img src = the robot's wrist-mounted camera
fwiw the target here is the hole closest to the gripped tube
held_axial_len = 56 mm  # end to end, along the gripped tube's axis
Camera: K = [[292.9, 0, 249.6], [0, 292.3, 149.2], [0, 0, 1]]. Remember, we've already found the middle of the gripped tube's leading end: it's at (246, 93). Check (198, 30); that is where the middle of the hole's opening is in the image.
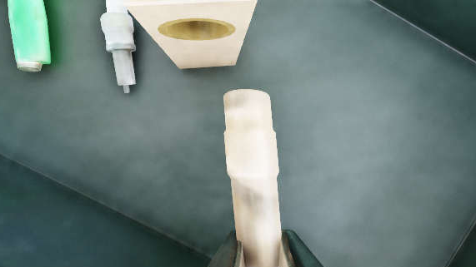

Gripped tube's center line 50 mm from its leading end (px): (258, 252)
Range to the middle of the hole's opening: 9.9 cm
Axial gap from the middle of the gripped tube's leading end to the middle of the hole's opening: 20 mm
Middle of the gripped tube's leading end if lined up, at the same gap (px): (204, 97)
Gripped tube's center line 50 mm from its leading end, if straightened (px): (258, 242)
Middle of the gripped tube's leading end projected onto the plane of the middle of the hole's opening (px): (240, 26)
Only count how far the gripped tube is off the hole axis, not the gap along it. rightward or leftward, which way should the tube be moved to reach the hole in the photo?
leftward
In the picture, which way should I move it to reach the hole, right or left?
left
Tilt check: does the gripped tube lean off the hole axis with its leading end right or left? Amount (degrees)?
Right, 1°
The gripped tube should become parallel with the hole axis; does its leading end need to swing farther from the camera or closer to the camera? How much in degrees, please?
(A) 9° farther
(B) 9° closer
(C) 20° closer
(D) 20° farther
B
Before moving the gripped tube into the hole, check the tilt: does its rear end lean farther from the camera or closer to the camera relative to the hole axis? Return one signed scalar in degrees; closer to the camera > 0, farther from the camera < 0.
9
